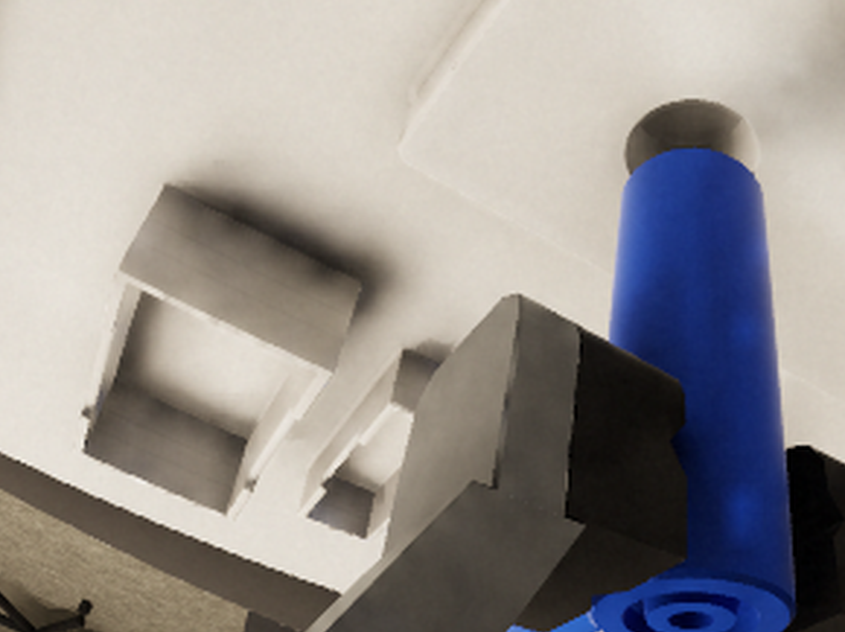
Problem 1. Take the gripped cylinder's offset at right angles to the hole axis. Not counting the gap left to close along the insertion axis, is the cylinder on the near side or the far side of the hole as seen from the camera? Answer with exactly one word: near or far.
near

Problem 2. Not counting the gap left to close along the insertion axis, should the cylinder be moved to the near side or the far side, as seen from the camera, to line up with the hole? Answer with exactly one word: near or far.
far

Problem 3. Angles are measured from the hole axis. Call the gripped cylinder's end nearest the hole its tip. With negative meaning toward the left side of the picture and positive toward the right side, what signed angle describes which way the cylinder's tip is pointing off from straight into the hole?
+2°
